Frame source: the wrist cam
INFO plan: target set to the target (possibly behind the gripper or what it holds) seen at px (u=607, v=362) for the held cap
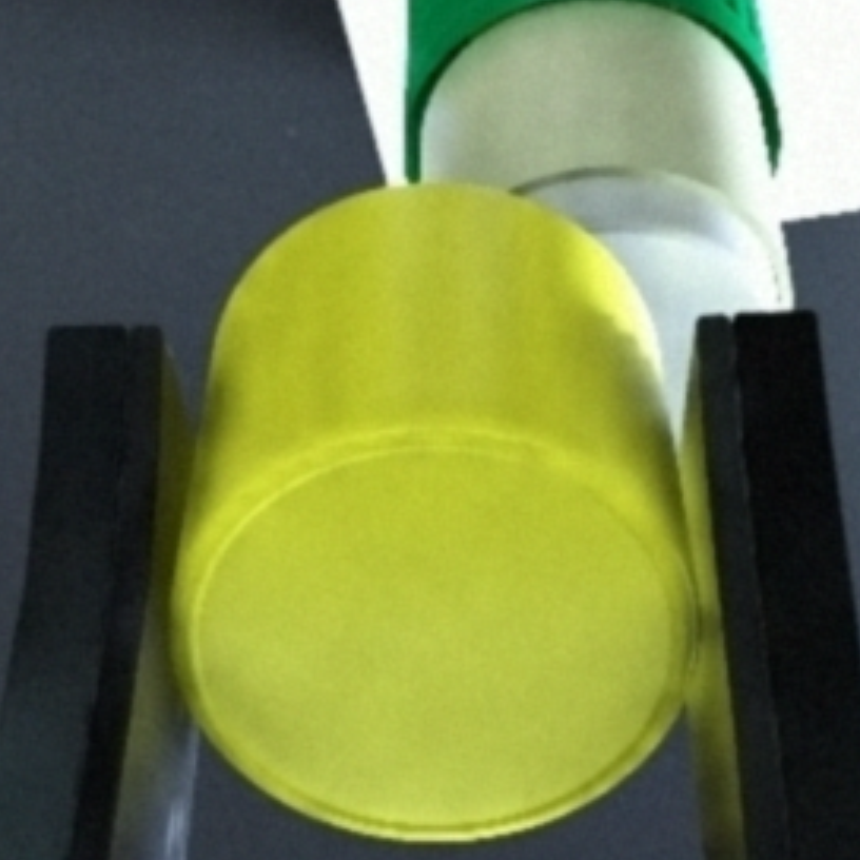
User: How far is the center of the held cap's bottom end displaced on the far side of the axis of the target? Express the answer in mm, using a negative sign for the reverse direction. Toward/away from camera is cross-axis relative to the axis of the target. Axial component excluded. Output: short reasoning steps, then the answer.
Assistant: Leading end at [435, 384], target at [607, 362]
Gap along the axis ≈ 5.8 mm
Pushed straight on, it lands at [435, 328]
Its miss has a component of 40.6 px towards the camera
Scale that way ≈ 10.67 px/mm
Offset = 40.6 / 10.67 = 3.8 mm
Answer: -3.8
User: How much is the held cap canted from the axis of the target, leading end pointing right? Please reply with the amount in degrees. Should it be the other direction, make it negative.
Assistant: -1
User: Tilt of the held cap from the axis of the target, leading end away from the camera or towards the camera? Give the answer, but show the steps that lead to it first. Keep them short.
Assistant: Leading end at [435, 384]
20 mm back along its center line: [434, 556]
If it were straight, that would be at [433, 608]
The difference has a component of 45.8 px towards the camera
At about 11.18 px/mm, that's 45.8 / 11.18 = 4.1 mm
Its rear end leans asin(4.1 / 20) = 12° that way, so its leading end points away from the camera
Answer: Away
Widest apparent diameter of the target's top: 355 px
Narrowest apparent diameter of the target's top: 261 px
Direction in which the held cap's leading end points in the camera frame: [0.01, -0.53, 0.85]
